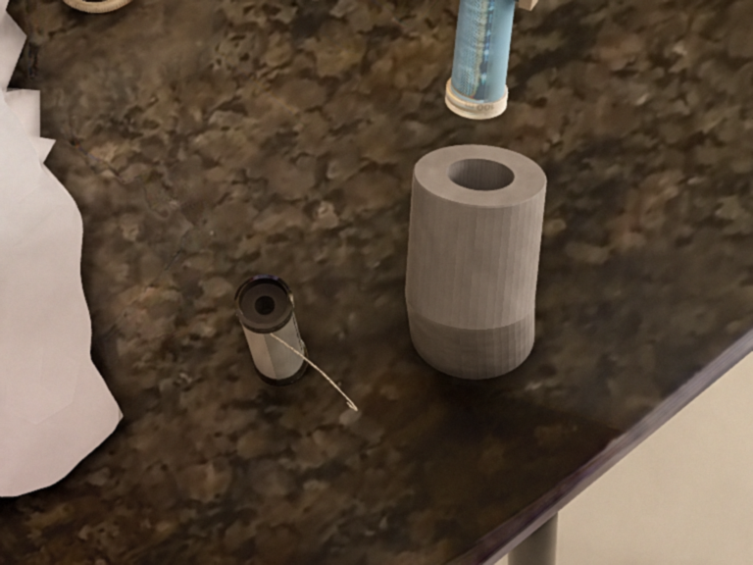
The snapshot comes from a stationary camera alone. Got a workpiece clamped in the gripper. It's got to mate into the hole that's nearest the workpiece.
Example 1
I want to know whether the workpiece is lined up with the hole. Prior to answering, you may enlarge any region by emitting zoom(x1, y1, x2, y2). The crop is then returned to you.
zoom(290, 10, 570, 290)
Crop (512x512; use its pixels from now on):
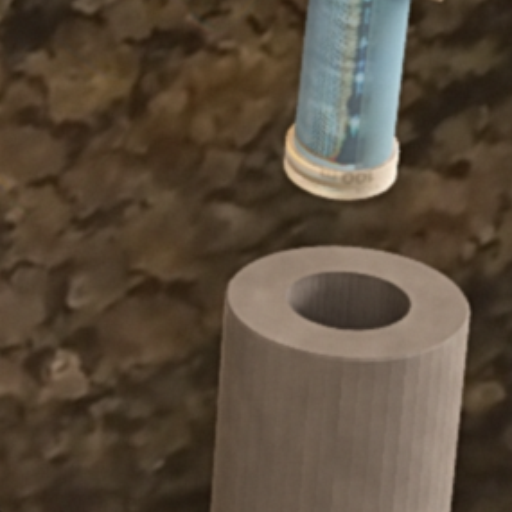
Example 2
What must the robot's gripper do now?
Swing the workpiece's back end 8° to the far side, pivoting on its leading end. Shift the workpiece 0.0035 m right and 0.0056 m to the far side. Then slide it straight in.
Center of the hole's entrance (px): (347, 300)
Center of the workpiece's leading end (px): (339, 170)
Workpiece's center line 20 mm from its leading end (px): (349, 75)
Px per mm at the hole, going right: 5.4
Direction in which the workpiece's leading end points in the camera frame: [-0.07, 0.79, 0.61]
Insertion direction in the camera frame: [-0.05, 0.86, 0.50]
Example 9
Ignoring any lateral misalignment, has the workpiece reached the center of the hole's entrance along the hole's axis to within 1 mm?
No
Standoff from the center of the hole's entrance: 0.0291 m
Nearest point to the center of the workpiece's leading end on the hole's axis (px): (359, 158)
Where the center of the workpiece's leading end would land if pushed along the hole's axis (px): (327, 313)
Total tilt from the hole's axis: 8°
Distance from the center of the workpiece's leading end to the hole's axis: 0.0066 m
